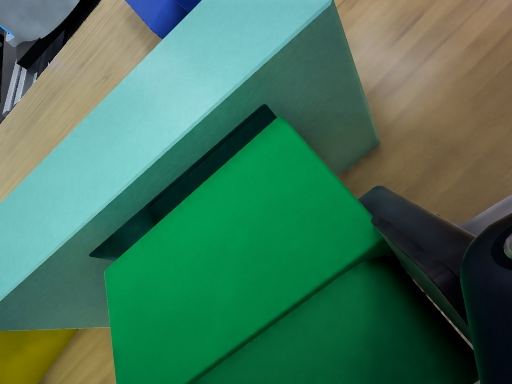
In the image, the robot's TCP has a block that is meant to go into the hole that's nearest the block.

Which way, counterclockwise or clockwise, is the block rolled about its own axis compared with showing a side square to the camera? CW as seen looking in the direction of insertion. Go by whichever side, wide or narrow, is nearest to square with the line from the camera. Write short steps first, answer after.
Across its leading end, its midline runs from (147, 282) to (307, 147)
Square to the camera, that would run from (118, 268) to (316, 175)
So it's rolled about 24° counterclockwise
Answer: Counterclockwise

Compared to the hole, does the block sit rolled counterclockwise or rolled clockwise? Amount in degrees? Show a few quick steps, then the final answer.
Across its leading end, its midline runs from (147, 282) to (307, 147)
Matched to the hole, that would run from (147, 282) to (306, 147)
So it's rolled about 0°
Answer: 0°

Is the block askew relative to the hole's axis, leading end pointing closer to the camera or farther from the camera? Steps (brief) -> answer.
Leading end at (222, 219)
30 mm back along its center line: (265, 312)
If it were straight, that would be at (268, 316)
The difference has a component of 3.7 px closer to the camera
At about 1.01 px/mm, that's 3.7 / 1.01 = 3.7 mm
Its back end leans asin(3.7 / 30) = 7° that way, so its leading end points farther from the camera
Answer: Farther

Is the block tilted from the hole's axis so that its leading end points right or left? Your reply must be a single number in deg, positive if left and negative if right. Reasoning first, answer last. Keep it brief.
Leading end at (222, 219)
30 mm back along its center line: (265, 312)
If it were straight, that would be at (268, 316)
The difference has a component of 1.6 px left
At about 4.31 px/mm, that's 1.6 / 4.31 = 0.4 mm
Its back end leans asin(0.4 / 30) = 1° that way, so its leading end points right
Answer: -1

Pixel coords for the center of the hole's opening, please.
(206, 204)

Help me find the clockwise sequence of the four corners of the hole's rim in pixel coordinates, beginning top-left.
(86, 256), (264, 102), (310, 159), (169, 270)

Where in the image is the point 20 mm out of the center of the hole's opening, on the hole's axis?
(232, 259)

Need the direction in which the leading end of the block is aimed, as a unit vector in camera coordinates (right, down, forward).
[-0.40, -0.66, 0.64]

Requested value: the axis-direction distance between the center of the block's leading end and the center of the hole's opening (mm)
7.6 mm

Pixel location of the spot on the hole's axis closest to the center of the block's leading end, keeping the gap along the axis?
(215, 223)

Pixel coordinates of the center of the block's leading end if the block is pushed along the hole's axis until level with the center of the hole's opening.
(212, 200)
